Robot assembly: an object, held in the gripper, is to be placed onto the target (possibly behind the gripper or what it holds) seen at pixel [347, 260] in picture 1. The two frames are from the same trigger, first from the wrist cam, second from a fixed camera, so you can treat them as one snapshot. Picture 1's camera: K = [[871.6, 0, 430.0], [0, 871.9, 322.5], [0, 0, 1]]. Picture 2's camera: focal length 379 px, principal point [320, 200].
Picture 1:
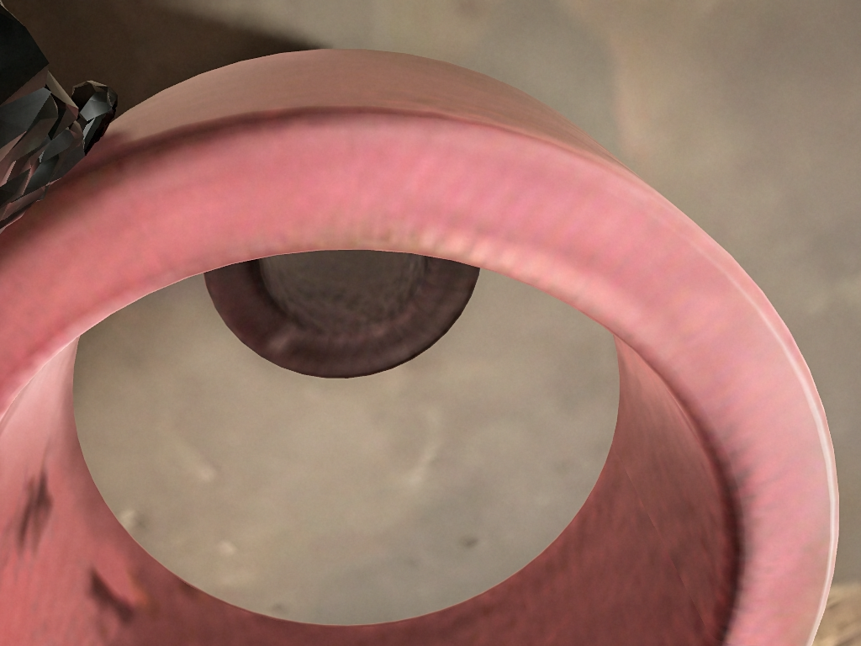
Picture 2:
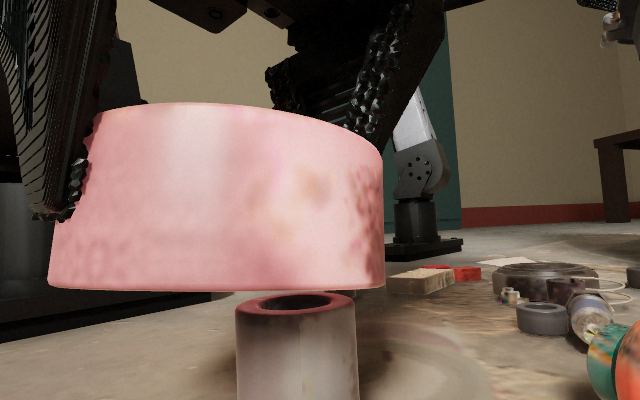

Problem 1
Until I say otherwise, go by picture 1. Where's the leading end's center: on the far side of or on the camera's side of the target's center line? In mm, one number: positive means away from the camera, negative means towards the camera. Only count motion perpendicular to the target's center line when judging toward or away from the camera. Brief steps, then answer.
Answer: Picture 1: leading end at [353, 412], target at [347, 260]
Picture 2: leading end at [231, 284], target at [295, 301]
Let g be the gap along the axis, d the offset away from picture 1's camera, and s the offset to the right in picture 1
s ≈ -2.6 mm
In picture 1 it looks 14.8 mm out along the axis: 0.41 g + 0.91 d + 0.03 s = 14.8
In picture 2 it looks 4.7 mm out along the axis: 0.98 g - 0.04 d - 0.18 s = 4.7
Solving: g = 4.9 mm, d = 14.1 mm
=> +14.1
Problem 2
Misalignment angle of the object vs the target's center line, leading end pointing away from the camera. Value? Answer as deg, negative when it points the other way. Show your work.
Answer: If it were straight, the object would be seen about 34° from end-on
It's seen about 30° from end-on
Its back end leans 34 - 30 = 4° towards the camera, so its leading end points away from the camera
=> +4
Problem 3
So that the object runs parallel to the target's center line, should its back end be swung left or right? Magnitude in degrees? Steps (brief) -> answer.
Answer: Leading end at [353, 412]
20 mm back along its center line: [353, 537]
If it were straight, that would be at [380, 549]
The difference has a component of 23.3 px left
At about 12.65 px/mm, that's 23.3 / 12.65 = 1.8 mm
Its back end leans asin(1.8 / 20) = 5° that way, so its leading end points right
=> Right, 5 degrees
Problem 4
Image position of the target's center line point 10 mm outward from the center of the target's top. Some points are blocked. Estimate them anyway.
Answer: [359, 306]
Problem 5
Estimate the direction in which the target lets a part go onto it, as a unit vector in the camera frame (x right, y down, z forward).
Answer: [-0.18, -0.46, 0.87]
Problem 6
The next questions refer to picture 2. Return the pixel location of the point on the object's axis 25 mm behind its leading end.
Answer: [237, 179]
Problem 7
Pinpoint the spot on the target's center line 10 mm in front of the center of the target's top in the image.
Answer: [293, 258]
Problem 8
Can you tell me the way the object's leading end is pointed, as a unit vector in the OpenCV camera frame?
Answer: [-0.01, 0.98, -0.19]
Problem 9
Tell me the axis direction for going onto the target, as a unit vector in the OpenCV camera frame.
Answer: [0.05, 1.00, -0.08]
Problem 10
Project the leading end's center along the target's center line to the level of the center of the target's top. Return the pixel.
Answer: [232, 306]
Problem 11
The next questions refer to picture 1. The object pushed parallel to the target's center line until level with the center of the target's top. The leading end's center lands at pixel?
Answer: [348, 386]
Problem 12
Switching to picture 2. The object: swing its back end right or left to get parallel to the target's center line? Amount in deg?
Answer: Left, 4 degrees
